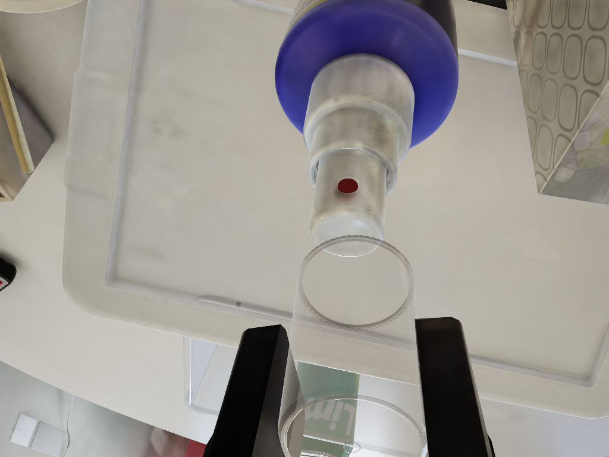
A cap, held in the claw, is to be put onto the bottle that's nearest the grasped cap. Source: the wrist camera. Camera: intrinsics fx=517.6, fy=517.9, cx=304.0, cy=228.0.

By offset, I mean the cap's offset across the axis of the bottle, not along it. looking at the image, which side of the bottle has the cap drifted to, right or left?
right
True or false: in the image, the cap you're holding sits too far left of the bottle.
False
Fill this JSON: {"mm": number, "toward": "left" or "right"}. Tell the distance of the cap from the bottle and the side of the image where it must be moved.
{"mm": 3.1, "toward": "left"}
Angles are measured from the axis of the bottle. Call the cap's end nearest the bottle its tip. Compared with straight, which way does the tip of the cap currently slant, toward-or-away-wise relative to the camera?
Away from the camera
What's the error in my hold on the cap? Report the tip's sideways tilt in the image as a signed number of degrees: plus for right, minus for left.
-3°
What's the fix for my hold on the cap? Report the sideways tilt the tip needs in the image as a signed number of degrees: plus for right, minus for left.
3°
